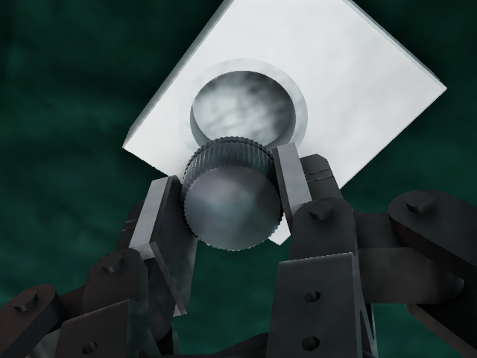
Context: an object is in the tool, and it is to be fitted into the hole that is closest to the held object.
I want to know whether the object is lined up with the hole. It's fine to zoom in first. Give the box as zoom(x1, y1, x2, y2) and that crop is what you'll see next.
zoom(140, 20, 410, 290)
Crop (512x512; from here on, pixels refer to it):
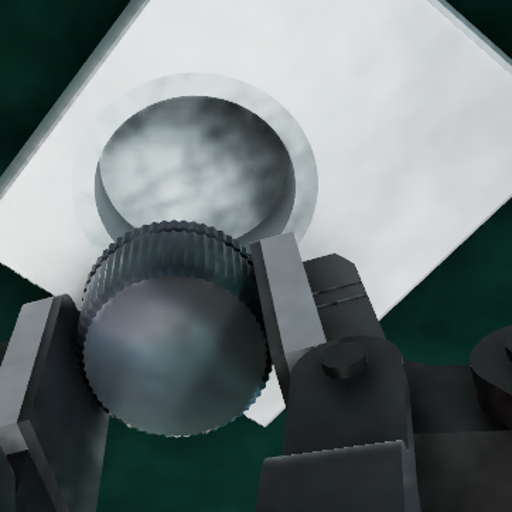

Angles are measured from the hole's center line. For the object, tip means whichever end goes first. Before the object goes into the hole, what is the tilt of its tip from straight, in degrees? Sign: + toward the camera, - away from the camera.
-7°

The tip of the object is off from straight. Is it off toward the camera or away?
away

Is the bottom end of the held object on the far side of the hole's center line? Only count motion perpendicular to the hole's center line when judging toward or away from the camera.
yes

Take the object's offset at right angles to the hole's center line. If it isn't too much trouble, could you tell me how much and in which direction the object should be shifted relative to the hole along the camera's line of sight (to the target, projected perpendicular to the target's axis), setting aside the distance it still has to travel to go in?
18.7 mm toward the camera

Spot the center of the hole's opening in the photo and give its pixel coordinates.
(194, 192)

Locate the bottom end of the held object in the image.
(176, 306)

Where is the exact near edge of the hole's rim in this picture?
(196, 95)

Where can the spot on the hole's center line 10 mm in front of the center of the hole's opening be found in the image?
(195, 222)

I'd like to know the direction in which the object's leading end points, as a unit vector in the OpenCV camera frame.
[0.00, -0.44, 0.90]

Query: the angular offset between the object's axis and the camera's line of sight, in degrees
26 degrees

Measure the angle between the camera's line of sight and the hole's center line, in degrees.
26 degrees

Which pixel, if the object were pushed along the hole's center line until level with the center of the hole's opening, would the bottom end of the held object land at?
(176, 295)

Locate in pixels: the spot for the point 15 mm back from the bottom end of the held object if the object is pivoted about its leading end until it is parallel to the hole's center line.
(174, 362)
